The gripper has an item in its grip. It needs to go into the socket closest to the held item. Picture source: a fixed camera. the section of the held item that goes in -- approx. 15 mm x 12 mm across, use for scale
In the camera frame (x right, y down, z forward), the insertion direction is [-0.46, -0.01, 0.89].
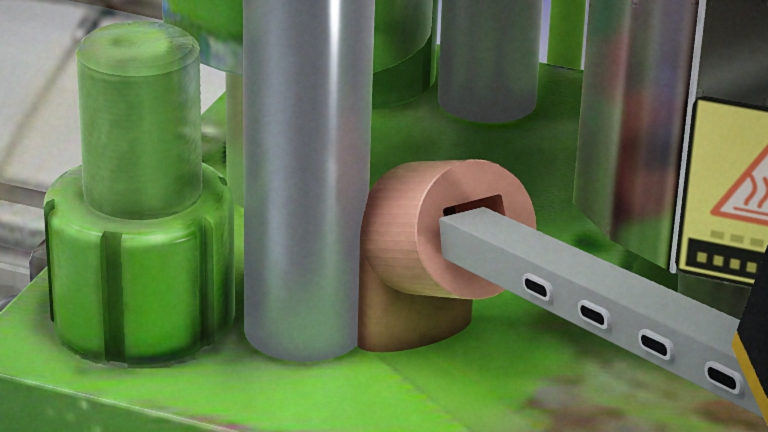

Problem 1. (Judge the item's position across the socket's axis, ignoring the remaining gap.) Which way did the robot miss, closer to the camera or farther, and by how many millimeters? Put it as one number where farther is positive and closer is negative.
-6 mm
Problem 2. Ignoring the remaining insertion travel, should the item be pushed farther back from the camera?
Yes.
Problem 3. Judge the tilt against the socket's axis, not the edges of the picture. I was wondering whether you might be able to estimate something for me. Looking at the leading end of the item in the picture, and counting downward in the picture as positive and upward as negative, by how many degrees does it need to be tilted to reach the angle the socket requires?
+12.9°
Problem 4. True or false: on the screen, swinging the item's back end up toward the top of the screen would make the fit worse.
False
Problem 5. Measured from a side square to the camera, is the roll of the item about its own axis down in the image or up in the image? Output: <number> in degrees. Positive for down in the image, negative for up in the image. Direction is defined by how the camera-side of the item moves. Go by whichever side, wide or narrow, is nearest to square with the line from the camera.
34.3
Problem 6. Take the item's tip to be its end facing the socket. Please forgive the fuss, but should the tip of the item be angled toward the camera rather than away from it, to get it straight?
No
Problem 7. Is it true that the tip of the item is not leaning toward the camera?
No
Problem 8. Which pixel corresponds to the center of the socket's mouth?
(477, 229)
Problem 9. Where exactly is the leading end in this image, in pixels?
(462, 231)
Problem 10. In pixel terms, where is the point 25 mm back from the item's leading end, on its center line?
(509, 253)
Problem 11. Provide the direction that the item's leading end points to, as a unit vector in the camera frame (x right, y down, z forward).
[-0.47, -0.23, 0.85]
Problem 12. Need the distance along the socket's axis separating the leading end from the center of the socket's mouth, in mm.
2
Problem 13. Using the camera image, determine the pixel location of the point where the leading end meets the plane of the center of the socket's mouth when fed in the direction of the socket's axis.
(458, 231)
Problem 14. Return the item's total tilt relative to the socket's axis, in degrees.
13.1
